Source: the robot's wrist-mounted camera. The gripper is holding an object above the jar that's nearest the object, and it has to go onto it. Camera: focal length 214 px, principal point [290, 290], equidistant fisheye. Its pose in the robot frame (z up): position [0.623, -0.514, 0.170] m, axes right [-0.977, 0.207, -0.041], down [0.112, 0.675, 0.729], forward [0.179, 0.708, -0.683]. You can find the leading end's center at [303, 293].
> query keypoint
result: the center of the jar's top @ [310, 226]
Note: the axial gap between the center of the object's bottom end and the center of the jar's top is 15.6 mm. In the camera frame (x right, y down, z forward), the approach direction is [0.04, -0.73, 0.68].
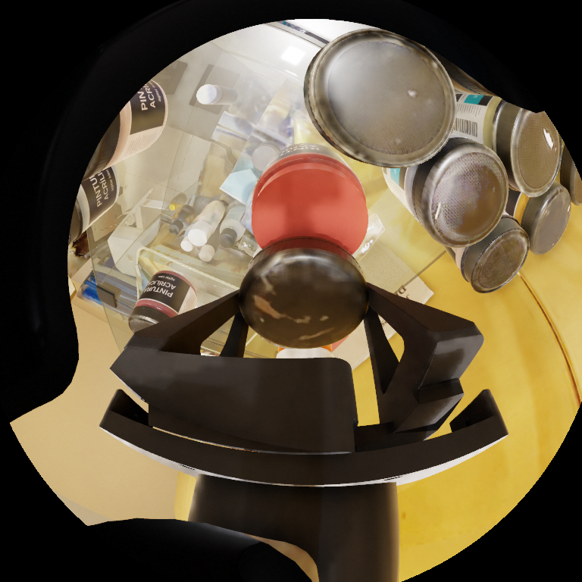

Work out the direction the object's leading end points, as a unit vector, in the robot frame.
[0.02, 0.15, -0.99]
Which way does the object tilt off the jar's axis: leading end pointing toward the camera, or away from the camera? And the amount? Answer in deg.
away, 9°
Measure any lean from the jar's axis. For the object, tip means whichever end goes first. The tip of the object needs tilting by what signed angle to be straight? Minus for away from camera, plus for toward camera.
+9°
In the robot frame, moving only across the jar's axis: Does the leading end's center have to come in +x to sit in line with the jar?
no
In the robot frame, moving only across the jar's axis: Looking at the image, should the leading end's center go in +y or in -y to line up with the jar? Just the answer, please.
-y
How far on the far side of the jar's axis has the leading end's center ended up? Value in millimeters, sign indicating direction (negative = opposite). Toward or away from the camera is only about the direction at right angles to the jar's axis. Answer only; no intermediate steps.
34
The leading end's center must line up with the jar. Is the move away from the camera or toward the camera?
toward
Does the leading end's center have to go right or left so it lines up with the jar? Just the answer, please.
right
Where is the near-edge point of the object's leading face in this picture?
[301, 235]
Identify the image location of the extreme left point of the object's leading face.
[244, 294]
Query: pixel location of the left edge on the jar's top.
[251, 228]
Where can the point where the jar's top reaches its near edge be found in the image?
[308, 167]
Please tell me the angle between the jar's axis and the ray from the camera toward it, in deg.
30°
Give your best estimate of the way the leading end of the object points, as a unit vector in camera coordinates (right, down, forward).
[0.05, -0.62, 0.78]
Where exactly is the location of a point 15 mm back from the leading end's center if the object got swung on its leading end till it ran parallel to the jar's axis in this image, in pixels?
[303, 314]
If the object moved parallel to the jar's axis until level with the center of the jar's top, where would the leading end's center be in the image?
[303, 274]
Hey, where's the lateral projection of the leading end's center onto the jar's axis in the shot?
[311, 242]
